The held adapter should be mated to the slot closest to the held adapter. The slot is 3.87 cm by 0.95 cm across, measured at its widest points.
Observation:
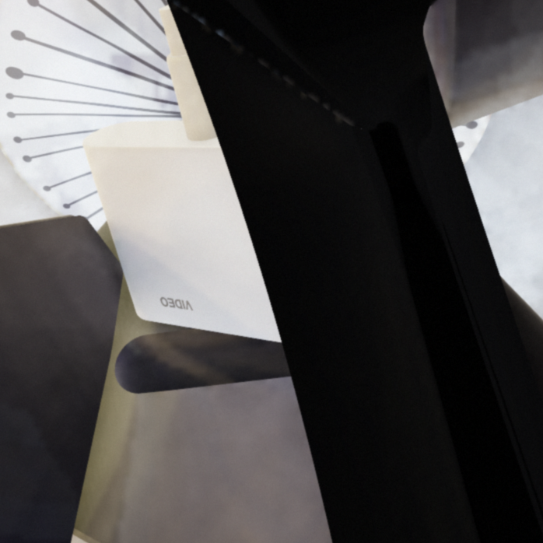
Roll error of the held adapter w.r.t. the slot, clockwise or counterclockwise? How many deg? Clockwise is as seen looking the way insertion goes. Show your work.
Across its leading end, its midline runs from (142, 301) to (390, 337)
Matched to the slot, that would run from (116, 337) to (399, 296)
So it's rolled about 27° clockwise
Final answer: 27° clockwise
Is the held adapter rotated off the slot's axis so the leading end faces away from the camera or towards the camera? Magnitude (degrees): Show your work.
If it were straight, the held adapter would be seen about 36° from end-on
It's seen about 58° from end-on
Its tail end leans 58 - 36 = 22° away from the camera, so its leading end points towards the camera
Final answer: 22° towards
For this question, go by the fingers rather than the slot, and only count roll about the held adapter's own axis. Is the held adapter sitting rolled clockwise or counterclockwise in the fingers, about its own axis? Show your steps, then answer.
Across its leading end, its midline runs from (142, 301) to (390, 337)
Square in the fingers, that would run from (119, 332) to (400, 301)
So it's rolled about 23° clockwise
Final answer: Clockwise
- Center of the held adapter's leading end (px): (253, 317)
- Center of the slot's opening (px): (249, 350)
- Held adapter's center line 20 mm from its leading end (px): (220, 179)
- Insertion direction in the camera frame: [0.21, 0.65, 0.73]
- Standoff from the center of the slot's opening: 6.7 mm
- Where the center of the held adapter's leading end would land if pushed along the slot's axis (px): (263, 344)
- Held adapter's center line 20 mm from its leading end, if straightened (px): (221, 218)
